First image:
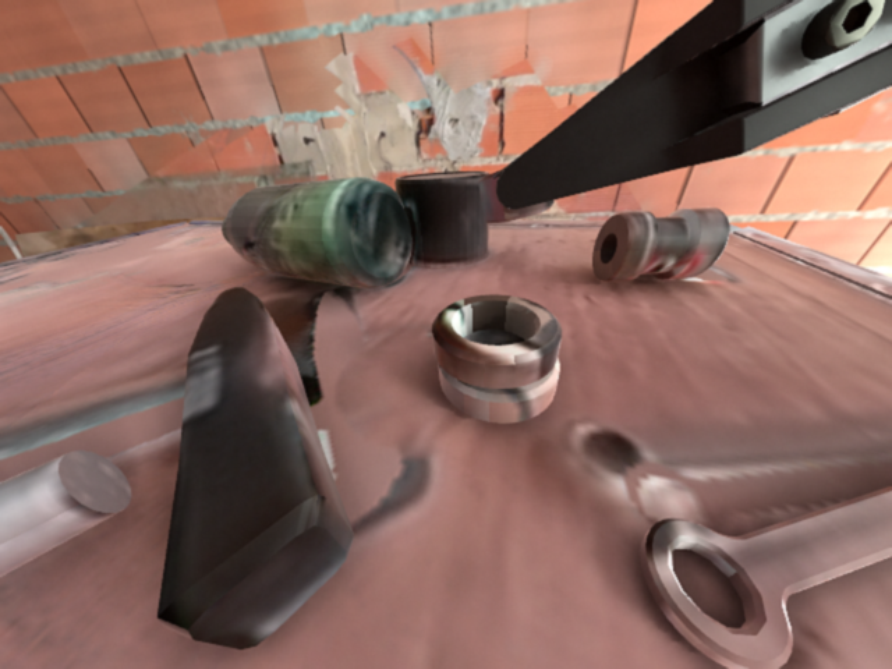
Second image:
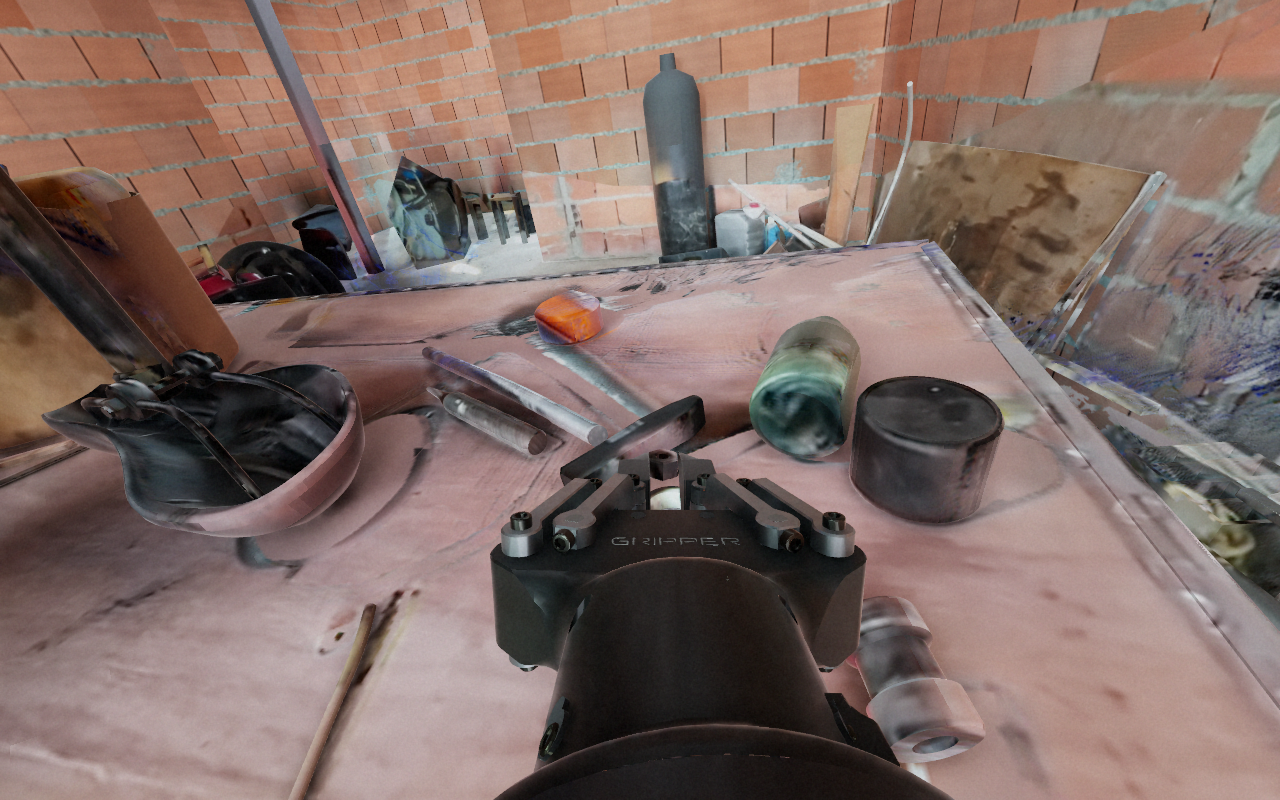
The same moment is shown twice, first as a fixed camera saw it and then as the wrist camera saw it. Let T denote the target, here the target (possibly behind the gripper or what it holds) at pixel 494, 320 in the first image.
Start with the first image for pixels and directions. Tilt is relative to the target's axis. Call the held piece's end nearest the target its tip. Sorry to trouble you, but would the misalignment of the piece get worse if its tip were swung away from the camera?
No
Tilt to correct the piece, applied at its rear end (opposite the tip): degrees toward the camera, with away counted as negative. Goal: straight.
6°
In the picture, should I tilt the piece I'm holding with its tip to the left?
Yes
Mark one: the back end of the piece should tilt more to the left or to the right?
right
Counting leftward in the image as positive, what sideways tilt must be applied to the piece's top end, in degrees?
-12°
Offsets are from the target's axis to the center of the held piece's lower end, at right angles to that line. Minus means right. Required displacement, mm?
4.6 mm
